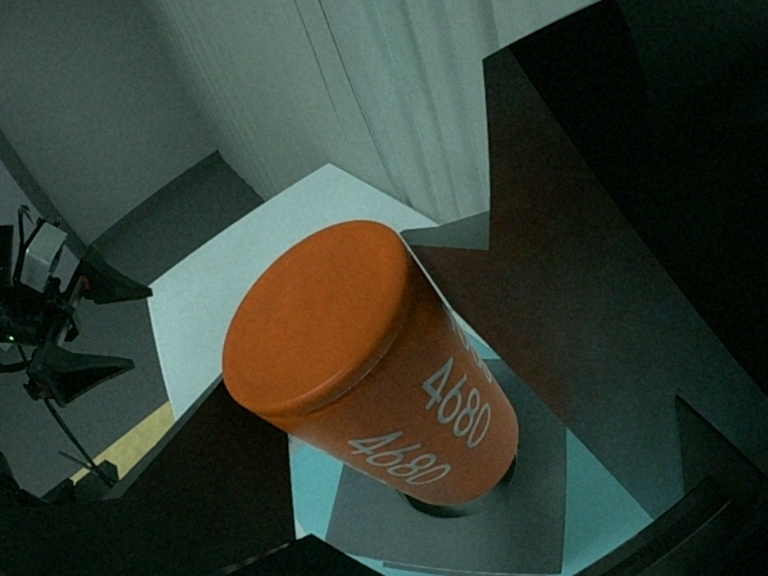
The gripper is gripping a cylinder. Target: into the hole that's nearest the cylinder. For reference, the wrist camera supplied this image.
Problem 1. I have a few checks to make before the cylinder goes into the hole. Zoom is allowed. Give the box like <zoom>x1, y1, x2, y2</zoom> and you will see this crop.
<zoom>170, 160, 580, 570</zoom>
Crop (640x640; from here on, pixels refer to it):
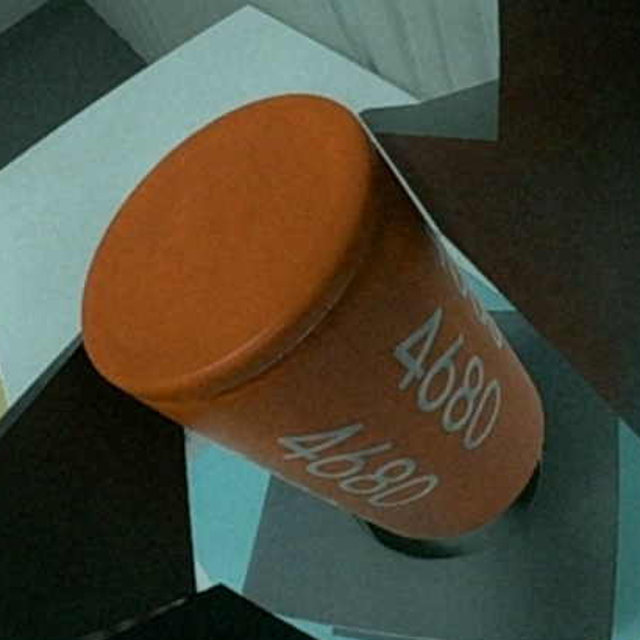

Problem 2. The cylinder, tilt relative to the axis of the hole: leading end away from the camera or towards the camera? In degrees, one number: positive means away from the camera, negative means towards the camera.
-5

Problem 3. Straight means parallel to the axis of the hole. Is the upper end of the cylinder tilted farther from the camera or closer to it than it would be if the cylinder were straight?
farther

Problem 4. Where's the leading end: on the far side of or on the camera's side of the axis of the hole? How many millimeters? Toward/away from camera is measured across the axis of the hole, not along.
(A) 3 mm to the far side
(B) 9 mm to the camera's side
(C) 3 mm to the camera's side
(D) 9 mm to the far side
C

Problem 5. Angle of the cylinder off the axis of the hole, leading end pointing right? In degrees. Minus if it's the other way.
+13

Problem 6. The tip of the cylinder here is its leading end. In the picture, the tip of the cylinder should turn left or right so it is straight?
left
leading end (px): (440, 437)
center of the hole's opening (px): (440, 461)
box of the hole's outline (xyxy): [342, 372, 541, 558]
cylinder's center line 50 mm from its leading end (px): (323, 333)
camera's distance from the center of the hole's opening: 16.1 cm
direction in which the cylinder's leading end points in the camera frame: [0.49, 0.61, 0.62]
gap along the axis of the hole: 24 mm
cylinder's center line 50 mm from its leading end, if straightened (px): (396, 324)
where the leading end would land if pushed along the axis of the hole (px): (452, 468)
